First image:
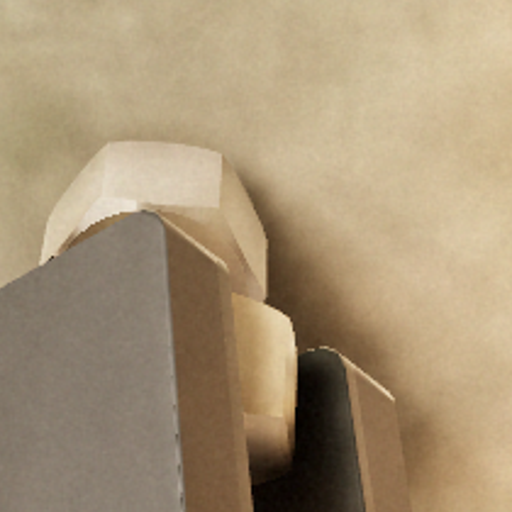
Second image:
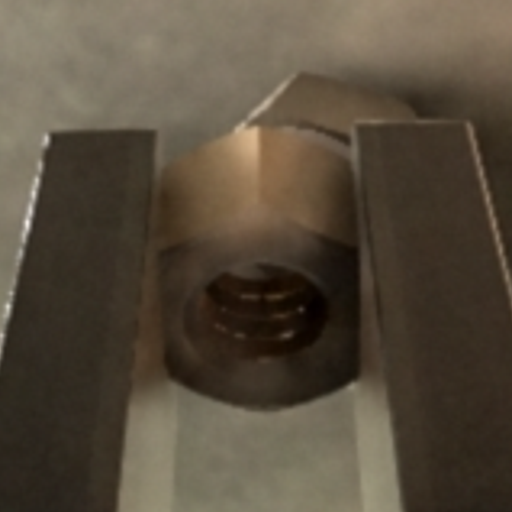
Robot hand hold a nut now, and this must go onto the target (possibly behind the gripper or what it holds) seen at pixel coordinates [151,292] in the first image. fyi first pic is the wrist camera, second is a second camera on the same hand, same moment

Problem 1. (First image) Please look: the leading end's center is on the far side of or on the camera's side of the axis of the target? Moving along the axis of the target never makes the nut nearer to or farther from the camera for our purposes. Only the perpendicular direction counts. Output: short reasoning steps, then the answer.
The first image: leading end at (185, 339), target at (151, 292)
The second image: leading end at (261, 225), target at (299, 224)
Let g be the gap along the axis, d the offset away from the first image's camera, and s the offset to the right in the first image
s ≈ 2.6 mm
In the first image it looks 2.9 mm out along the axis: 0.58 g + 0.82 d - 0.01 s = 2.9
In the second image it looks -1.8 mm across the axis (right is positive): 0.99 d + 0.16 s = -1.8
Solving: g = 8.2 mm, d = -2.2 mm
So: Camera's side

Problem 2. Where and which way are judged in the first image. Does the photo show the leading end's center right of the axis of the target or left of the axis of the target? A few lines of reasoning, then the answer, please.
Leading end at (185, 339), target at (151, 292)
Gap along the axis ≈ 8.2 mm
Pushed straight on, it lands at (191, 269)
Its miss has a component of 37.0 px right
Scale that way ≈ 14.27 px/mm
Offset = 37.0 / 14.27 = 2.6 mm
So: Right

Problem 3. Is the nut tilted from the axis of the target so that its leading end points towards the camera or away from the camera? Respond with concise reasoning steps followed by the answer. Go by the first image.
If it were straight, the nut would be seen about 37° from end-on
It's seen about 60° from end-on
Its tail end leans 60 - 37 = 23° away from the camera, so its leading end points towards the camera
So: Towards
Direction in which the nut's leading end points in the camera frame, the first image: [0.08, -0.87, 0.49]
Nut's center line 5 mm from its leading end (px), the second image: (261, 278)
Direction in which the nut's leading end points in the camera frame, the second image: [0.10, -0.58, 0.81]
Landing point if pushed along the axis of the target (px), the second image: (300, 176)

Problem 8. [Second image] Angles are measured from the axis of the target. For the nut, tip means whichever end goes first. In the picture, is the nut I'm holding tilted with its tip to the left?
Yes

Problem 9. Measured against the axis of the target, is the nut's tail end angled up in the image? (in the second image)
No

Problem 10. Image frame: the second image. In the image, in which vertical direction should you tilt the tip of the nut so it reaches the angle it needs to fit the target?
Down
